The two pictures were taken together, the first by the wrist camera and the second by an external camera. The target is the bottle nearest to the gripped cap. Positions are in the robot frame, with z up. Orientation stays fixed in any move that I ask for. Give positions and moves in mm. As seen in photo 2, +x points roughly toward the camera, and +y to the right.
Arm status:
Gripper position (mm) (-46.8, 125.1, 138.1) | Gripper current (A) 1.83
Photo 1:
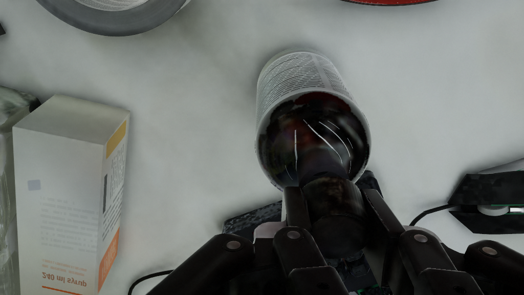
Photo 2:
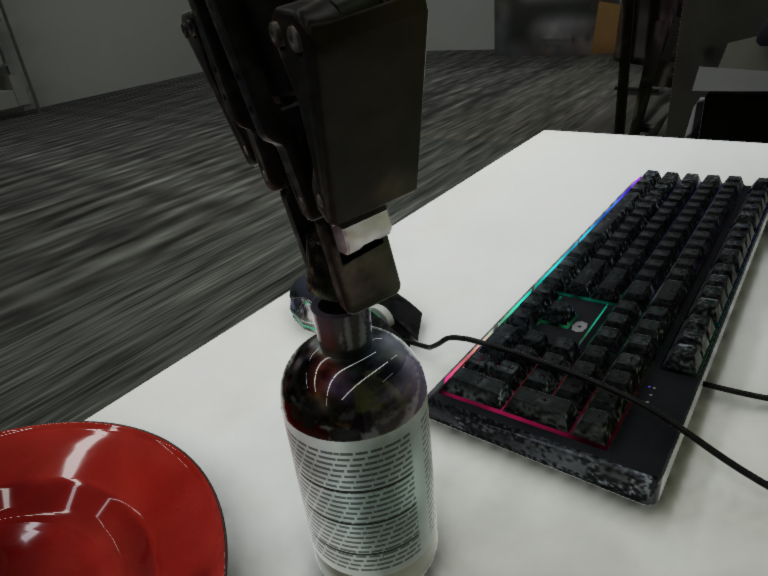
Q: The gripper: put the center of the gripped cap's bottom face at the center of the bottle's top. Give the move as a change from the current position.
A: (1.9, -1.7, -5.5)
